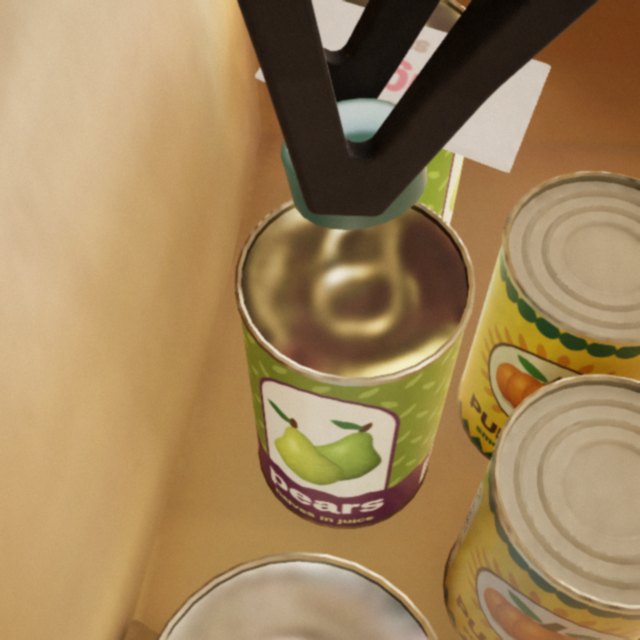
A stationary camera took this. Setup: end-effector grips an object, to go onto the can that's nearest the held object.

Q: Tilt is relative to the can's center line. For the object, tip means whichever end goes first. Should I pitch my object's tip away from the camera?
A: Yes.
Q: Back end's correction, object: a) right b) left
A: a
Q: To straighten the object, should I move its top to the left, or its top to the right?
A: Top to the right
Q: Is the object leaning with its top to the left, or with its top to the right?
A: Top to the left
